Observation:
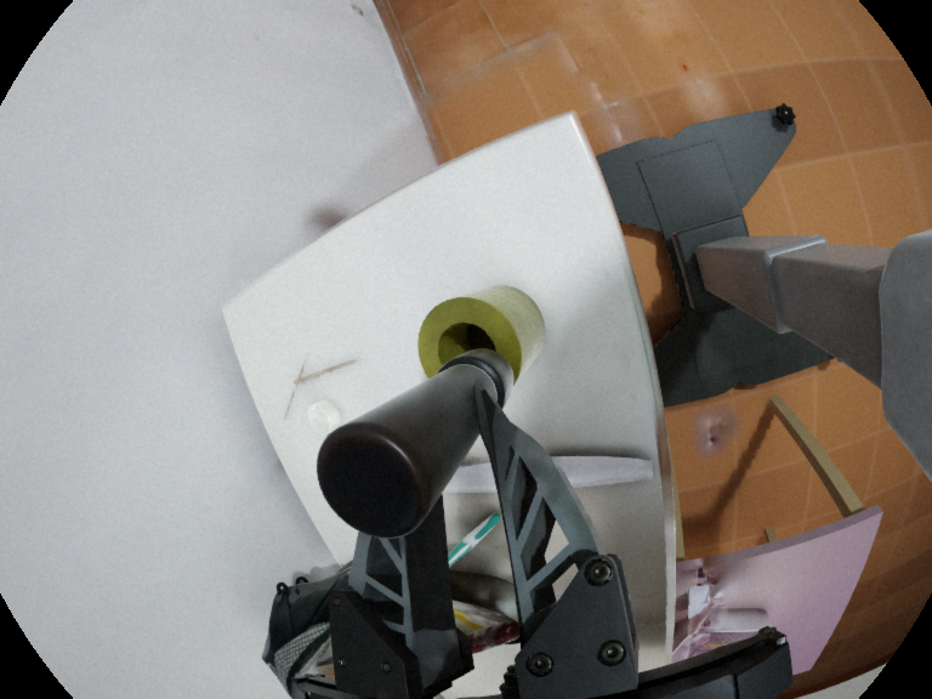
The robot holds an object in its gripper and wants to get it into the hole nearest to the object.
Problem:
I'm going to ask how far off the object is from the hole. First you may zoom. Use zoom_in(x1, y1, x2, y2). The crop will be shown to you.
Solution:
zoom_in(300, 320, 570, 590)
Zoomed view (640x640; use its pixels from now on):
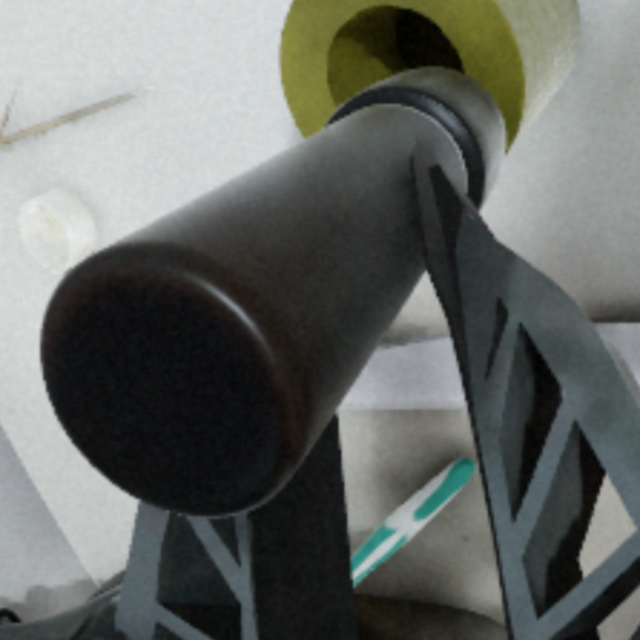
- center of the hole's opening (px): (393,79)
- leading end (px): (435,137)
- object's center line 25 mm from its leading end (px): (409,162)
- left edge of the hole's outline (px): (326,70)
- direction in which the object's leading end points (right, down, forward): [0.24, -0.11, 0.96]
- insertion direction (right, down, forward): [0.40, -0.27, 0.88]
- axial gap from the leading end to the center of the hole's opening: 4.9 mm
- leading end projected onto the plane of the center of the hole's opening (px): (443,130)

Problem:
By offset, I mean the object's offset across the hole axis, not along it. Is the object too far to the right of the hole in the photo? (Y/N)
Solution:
Y

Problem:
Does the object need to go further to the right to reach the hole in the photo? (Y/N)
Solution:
N

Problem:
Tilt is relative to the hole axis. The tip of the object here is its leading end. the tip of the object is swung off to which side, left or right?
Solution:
left

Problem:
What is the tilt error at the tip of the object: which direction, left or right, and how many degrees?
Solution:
Left, 9°

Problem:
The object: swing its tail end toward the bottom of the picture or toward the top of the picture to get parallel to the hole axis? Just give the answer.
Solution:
down

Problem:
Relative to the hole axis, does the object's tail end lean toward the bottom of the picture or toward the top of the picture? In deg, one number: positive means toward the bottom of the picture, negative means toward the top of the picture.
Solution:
-10

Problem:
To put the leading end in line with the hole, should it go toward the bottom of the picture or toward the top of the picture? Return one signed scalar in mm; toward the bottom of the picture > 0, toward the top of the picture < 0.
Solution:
-10.0

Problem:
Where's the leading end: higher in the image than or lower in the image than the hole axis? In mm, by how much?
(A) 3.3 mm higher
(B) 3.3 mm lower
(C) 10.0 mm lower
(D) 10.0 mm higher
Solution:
C
